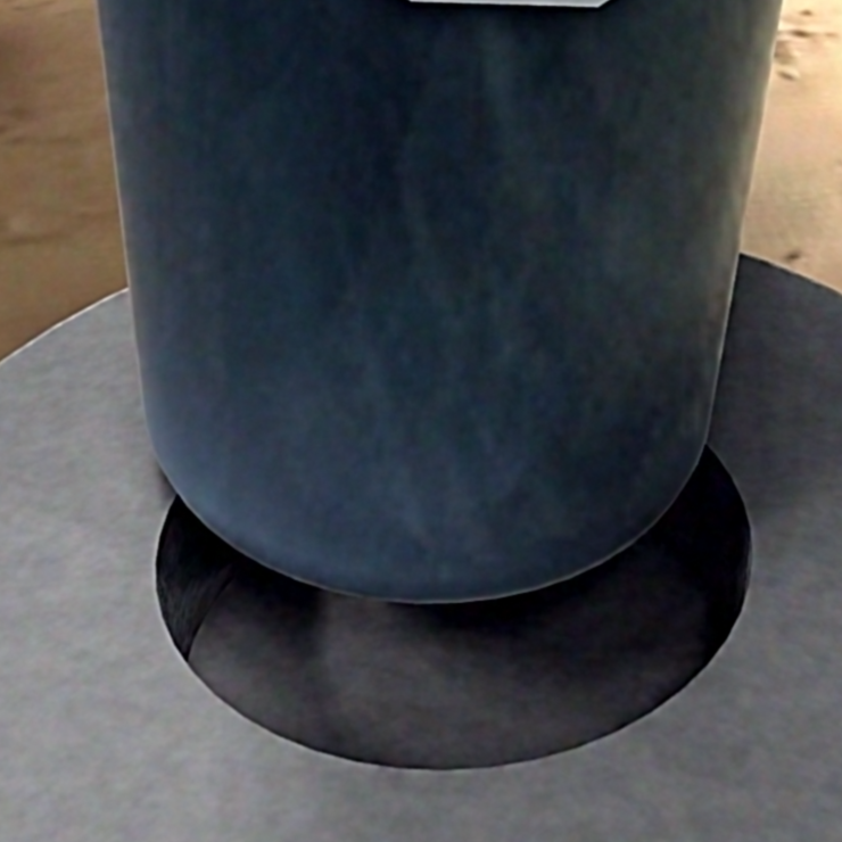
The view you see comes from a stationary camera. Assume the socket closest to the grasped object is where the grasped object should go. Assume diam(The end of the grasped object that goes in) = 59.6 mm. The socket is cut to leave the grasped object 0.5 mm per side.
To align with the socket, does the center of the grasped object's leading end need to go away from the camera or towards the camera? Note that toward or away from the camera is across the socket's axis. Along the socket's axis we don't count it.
towards
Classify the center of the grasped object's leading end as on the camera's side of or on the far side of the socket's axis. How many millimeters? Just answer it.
14 mm to the far side
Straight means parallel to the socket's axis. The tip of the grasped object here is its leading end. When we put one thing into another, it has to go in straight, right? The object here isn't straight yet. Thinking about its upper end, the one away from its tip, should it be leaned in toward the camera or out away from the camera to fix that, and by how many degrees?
Out away from the camera, 3 degrees.
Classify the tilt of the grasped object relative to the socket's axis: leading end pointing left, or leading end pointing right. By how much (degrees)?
4 degrees left
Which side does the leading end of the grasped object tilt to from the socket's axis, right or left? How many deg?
4 degrees left
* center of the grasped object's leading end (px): (427, 407)
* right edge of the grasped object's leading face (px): (694, 405)
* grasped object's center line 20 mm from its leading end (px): (432, 257)
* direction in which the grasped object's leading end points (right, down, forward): [-0.04, 0.78, 0.62]
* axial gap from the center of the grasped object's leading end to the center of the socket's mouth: 6 mm
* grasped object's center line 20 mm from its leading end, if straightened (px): (418, 251)
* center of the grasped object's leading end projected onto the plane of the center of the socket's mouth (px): (430, 447)
